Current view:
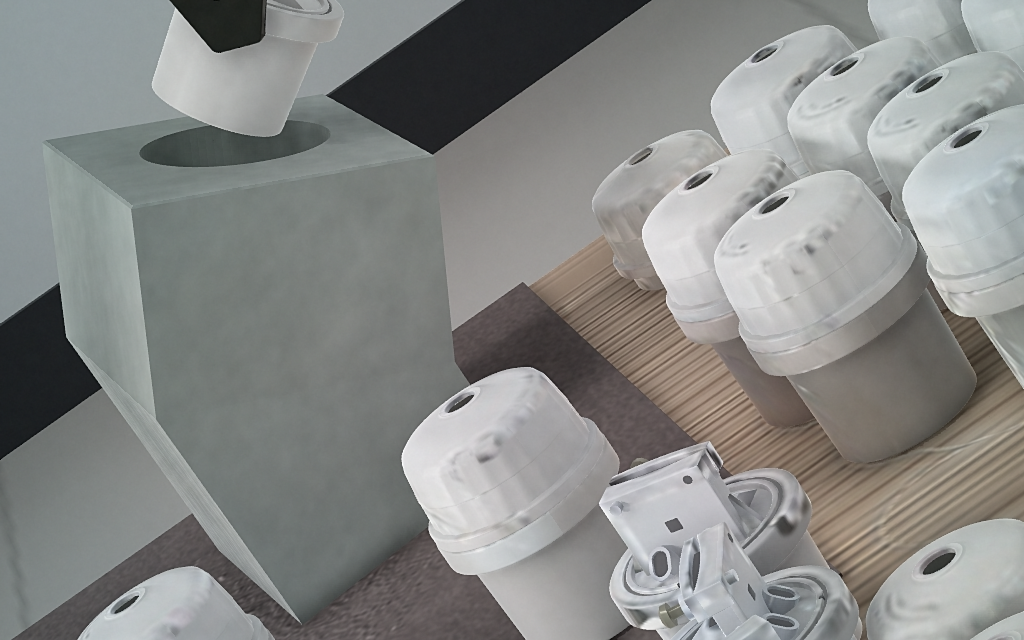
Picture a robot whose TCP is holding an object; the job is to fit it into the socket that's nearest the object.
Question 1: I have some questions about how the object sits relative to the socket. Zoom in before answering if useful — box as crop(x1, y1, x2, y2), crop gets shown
crop(20, 0, 470, 450)
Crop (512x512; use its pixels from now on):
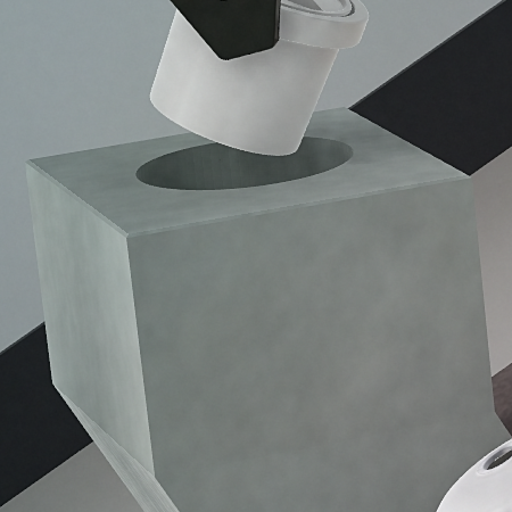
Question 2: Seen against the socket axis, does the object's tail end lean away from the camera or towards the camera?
towards
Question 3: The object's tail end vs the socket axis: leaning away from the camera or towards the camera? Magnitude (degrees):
towards, 5°
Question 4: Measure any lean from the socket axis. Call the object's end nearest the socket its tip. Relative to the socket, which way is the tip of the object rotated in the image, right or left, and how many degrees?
Left, 25 degrees
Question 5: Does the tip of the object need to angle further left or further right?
Further right
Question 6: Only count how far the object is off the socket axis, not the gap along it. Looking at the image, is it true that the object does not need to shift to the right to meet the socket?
No
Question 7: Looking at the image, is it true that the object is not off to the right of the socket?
Yes
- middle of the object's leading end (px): (223, 122)
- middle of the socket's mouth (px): (244, 162)
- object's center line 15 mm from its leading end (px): (243, 67)
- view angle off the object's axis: 74°
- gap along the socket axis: 10.9 mm
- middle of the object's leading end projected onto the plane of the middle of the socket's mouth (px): (228, 164)
